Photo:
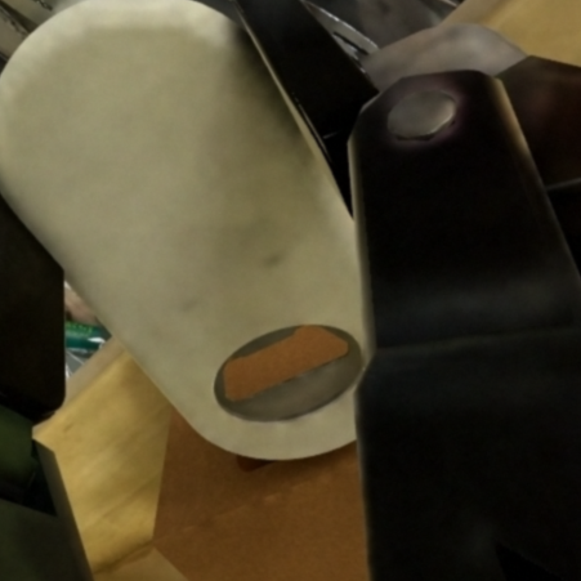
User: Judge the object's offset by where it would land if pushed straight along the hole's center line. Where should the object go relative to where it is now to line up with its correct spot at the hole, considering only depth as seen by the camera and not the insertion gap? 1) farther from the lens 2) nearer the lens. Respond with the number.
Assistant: 1
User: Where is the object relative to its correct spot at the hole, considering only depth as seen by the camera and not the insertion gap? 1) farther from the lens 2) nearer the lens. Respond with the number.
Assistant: 2
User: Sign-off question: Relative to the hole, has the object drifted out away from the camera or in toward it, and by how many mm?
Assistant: In toward the camera, 11.9 mm
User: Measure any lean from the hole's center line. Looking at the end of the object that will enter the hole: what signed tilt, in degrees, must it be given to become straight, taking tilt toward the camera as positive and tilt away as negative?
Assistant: 7°
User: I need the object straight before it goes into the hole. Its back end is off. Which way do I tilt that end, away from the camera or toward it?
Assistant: Away from the camera.
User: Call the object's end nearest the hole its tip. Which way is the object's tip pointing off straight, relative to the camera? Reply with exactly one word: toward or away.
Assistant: away
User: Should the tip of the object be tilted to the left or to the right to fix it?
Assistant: The tip should be tilted to the right.
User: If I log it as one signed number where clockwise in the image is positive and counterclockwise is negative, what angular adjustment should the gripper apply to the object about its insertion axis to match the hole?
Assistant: 4°
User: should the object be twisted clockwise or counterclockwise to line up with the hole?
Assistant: clockwise
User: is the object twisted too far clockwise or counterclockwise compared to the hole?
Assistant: counterclockwise
